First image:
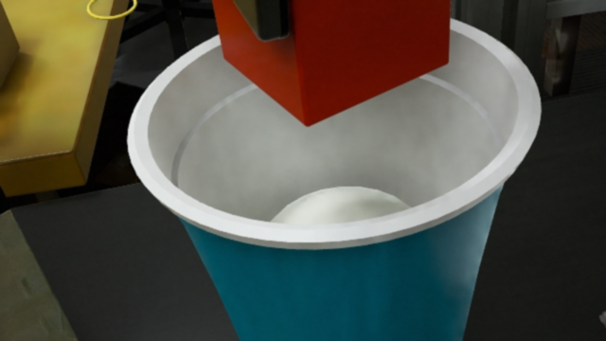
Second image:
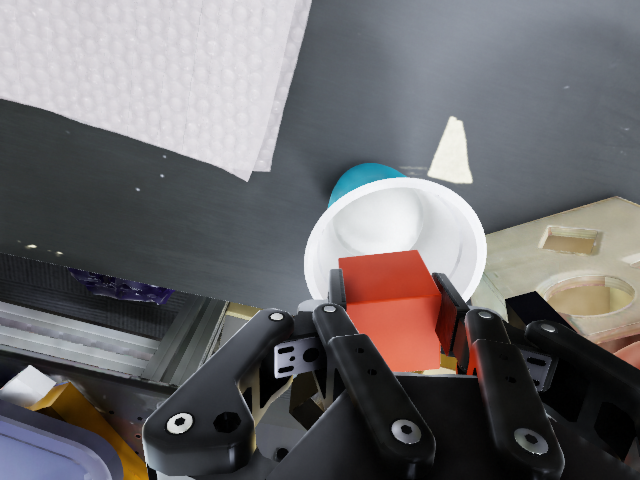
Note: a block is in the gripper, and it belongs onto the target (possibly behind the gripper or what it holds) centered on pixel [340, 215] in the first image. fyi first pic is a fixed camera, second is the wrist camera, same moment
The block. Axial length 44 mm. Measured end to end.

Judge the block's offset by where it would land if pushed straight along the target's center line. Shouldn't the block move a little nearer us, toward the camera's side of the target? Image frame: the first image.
Yes

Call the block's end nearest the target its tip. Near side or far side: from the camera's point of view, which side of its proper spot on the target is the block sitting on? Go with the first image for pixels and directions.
Far side

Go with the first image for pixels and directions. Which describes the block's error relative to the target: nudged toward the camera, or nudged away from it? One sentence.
It's nudged away from the camera.

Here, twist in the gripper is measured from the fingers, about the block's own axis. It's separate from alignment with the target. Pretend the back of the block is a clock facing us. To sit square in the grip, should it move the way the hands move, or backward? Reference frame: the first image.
It should move the way the hands move, 10°.

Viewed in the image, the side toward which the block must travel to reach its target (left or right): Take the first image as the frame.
Left

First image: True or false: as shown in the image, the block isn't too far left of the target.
True

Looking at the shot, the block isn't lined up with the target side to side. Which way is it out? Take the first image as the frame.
Right
